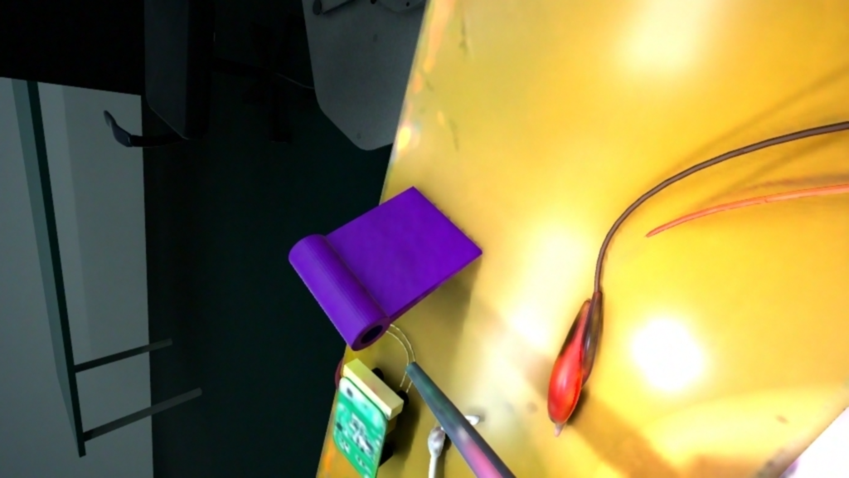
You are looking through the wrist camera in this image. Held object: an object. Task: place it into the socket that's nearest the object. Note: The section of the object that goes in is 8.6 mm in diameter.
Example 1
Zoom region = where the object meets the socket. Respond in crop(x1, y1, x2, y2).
crop(310, 260, 470, 420)
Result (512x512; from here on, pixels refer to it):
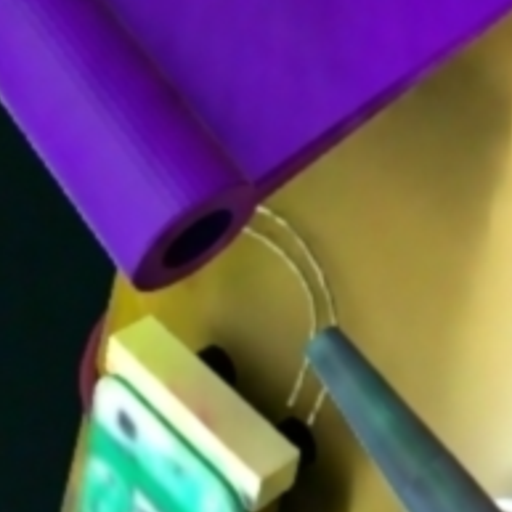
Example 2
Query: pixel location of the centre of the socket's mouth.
[197, 239]
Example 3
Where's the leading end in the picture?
[321, 340]
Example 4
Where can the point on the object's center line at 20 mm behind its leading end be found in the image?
[426, 476]
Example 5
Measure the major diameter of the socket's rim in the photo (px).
87 px
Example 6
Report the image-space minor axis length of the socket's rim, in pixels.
29 px
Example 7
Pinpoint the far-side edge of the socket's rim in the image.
[207, 250]
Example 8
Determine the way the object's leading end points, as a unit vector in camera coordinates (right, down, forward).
[-0.61, -0.59, 0.53]
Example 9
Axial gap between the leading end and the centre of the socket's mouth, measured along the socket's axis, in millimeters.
20.6 mm
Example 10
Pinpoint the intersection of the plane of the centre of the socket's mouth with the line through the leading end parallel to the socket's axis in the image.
[223, 213]
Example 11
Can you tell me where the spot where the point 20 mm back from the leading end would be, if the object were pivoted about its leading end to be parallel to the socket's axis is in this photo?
[428, 478]
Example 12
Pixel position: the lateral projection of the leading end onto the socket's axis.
[294, 367]
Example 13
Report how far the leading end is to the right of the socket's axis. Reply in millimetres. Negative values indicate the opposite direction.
4.4
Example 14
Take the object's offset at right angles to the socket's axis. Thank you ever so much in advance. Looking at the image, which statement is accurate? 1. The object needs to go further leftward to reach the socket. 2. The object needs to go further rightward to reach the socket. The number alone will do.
1
